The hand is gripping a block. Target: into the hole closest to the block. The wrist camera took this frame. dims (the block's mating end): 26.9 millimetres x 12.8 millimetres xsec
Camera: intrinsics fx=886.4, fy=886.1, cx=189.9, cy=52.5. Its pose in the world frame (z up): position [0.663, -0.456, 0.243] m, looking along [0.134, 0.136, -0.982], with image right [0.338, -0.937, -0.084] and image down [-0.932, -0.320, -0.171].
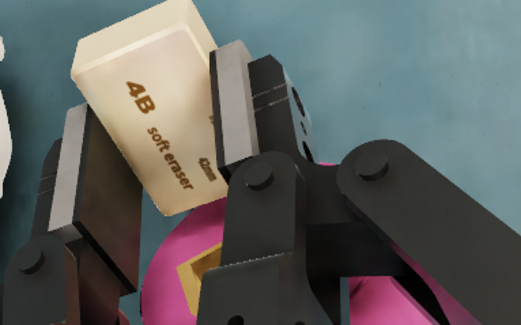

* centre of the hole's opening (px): (258, 250)
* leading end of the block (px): (219, 183)
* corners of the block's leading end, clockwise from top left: (168, 185), (272, 145), (275, 181), (166, 222)
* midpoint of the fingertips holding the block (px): (174, 124)
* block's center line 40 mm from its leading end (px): (133, 47)
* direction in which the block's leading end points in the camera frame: [0.45, 0.76, 0.46]
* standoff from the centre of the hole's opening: 6.2 mm
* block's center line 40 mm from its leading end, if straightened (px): (136, 39)
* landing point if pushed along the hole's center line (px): (231, 204)
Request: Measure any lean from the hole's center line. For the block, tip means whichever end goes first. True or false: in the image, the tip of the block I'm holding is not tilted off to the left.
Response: True
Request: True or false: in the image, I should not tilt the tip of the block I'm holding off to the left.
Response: False
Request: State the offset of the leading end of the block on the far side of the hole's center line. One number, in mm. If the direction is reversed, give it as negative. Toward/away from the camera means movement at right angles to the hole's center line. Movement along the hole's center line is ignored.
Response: +20.0
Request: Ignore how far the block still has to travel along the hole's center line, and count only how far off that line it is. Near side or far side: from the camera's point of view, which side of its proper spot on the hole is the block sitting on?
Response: Far side
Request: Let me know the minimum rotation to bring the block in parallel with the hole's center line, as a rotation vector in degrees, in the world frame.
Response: [-3, 3, -1]
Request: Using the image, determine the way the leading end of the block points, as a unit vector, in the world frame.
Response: [-0.50, -0.61, -0.62]
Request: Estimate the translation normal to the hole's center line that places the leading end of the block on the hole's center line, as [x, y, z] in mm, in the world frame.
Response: [-6.8, -8.9, 16.6]
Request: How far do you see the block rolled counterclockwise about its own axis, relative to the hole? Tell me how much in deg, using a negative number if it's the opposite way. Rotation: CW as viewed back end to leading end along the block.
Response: -16
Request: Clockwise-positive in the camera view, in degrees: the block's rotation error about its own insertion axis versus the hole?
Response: 16°
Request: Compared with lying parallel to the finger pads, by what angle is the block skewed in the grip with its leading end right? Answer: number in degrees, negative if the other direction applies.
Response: +1
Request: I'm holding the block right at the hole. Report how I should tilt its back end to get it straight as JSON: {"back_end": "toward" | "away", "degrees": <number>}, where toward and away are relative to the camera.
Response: {"back_end": "away", "degrees": 4}
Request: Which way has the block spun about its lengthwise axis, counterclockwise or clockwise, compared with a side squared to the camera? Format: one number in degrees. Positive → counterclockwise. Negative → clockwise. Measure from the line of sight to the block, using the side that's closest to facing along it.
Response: -20
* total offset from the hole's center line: 20.0 mm
